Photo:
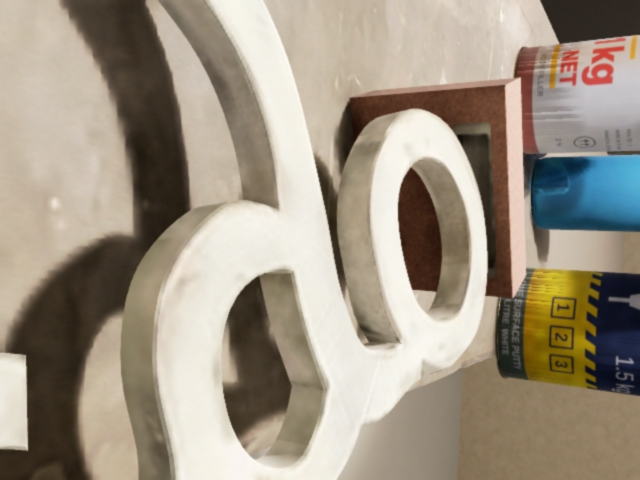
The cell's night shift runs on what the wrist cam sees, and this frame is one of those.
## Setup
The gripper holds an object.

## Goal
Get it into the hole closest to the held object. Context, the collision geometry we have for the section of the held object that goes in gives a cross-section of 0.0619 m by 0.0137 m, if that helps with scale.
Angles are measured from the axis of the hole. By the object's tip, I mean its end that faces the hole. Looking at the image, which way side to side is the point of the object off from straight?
Right

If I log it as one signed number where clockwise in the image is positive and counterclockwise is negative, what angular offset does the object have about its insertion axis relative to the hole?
-10°

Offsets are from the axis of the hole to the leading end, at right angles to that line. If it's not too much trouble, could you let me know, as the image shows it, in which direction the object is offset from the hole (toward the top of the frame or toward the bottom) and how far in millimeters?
Toward the top of the frame, 5.8 mm

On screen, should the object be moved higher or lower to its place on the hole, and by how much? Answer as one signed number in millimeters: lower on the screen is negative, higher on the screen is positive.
-5.8 mm

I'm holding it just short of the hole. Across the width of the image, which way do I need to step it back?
To the right.

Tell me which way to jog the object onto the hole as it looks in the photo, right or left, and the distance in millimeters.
Right, 3.1 millimeters

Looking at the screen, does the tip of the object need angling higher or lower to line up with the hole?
Lower

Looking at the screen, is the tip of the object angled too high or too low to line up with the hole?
Too high

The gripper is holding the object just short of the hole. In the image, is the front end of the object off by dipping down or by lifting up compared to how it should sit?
up
